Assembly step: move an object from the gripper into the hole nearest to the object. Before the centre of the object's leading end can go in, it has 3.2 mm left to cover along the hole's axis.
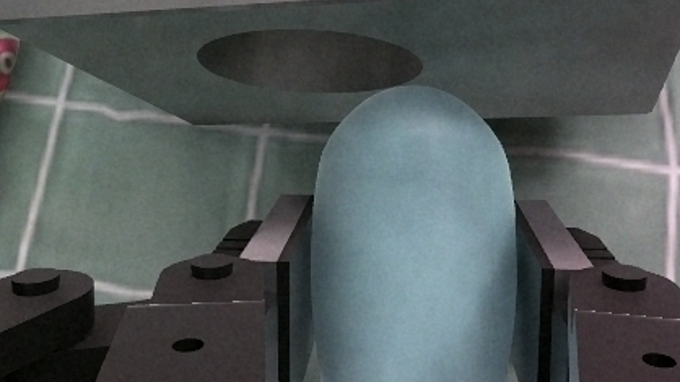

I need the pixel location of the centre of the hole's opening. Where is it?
[310, 65]
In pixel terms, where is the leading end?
[413, 91]
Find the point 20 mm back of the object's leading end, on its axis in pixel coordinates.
[413, 209]
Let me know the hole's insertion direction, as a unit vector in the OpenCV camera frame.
[0.03, -0.97, 0.25]
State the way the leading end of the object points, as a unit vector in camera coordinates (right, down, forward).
[0.02, -0.93, 0.36]
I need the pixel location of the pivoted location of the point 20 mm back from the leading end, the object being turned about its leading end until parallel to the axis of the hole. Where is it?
[411, 211]
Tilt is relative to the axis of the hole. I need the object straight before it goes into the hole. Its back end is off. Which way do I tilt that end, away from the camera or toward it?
Away from the camera.
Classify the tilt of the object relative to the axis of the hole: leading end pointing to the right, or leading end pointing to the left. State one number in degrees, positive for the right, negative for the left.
0
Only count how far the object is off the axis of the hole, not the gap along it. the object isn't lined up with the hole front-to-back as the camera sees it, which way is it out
back, away from the camera
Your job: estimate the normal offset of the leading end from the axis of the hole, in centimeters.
1.72
